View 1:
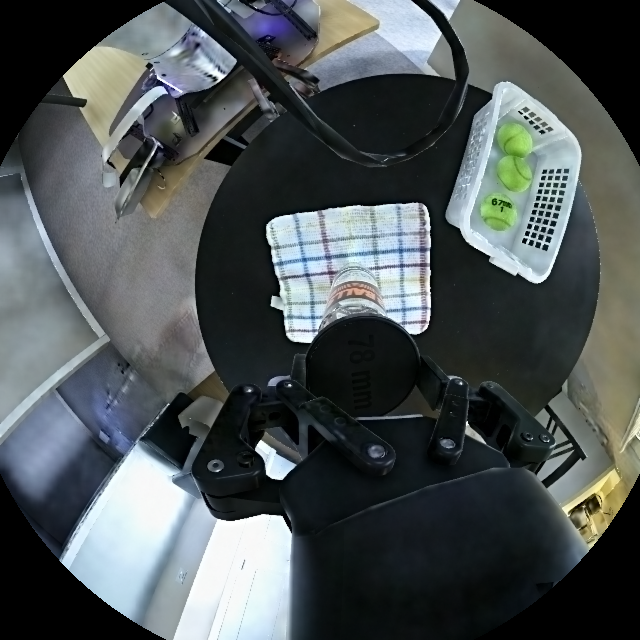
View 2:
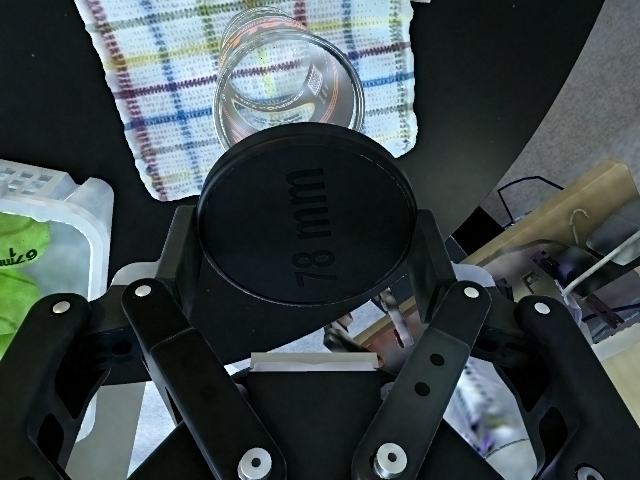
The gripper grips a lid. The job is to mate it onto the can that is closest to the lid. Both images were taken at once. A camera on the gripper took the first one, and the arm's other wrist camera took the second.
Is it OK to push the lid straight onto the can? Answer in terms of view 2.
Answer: No. Swing the lid's rear end 10° right and 7° closer to the camera, pivoting on its leading end. Move the lid 8.8 mm right and 17.1 mm closer to the camera. Then slide it straight on.
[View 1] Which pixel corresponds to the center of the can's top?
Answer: [355, 340]
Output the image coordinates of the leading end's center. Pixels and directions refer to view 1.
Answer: [361, 369]
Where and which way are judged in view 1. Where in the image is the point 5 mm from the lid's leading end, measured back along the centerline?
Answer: [363, 372]
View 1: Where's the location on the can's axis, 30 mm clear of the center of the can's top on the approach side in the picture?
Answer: [355, 357]
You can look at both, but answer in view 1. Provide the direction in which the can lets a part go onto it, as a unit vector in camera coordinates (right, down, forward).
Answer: [0.12, -0.42, 0.90]
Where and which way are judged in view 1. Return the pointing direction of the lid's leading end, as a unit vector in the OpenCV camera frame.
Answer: [-0.01, -0.26, 0.96]
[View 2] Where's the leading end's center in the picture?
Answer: [307, 219]
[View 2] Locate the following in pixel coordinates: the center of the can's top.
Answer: [291, 115]
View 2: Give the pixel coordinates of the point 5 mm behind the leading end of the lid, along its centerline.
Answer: [308, 228]
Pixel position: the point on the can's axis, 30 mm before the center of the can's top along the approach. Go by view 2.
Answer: [299, 134]
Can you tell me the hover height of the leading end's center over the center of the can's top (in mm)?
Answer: 72.3
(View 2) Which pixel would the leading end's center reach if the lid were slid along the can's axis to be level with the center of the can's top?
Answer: [286, 152]
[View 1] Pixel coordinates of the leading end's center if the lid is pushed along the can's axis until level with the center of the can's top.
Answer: [359, 322]
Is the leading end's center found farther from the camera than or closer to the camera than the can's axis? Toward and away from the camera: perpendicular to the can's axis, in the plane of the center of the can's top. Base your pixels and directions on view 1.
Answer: Closer
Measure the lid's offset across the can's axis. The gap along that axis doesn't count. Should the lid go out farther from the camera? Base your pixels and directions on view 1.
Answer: Yes
